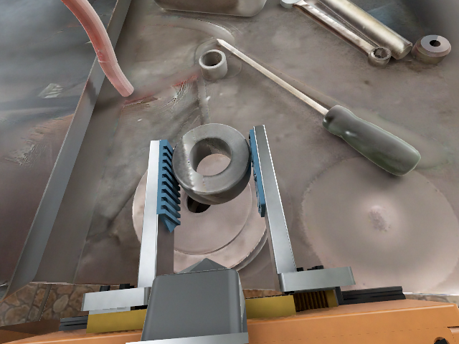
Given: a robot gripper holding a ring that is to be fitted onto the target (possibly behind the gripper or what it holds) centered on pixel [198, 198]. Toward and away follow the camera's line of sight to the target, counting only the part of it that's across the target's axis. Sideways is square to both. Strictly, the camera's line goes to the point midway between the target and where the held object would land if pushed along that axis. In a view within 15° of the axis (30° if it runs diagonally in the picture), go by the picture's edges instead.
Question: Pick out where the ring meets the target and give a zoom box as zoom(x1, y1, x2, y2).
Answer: zoom(80, 10, 360, 290)
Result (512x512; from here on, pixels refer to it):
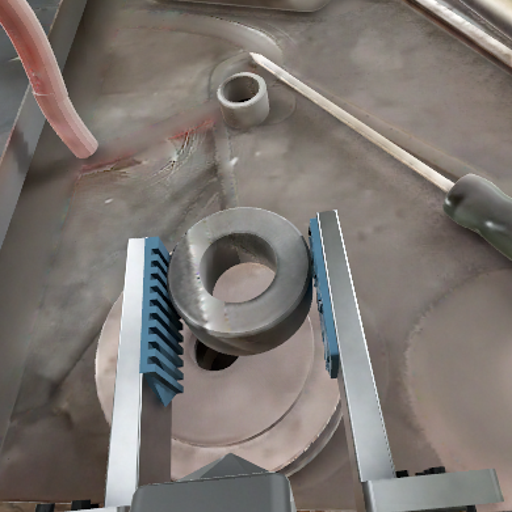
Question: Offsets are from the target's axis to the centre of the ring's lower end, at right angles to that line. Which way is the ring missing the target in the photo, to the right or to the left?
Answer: It's missing it to the right.
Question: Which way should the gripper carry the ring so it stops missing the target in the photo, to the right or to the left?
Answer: It should carry it to the left.
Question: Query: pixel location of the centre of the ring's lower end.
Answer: (247, 293)
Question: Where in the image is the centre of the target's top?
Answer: (215, 344)
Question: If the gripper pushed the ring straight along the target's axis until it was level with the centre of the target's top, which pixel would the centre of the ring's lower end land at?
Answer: (265, 337)
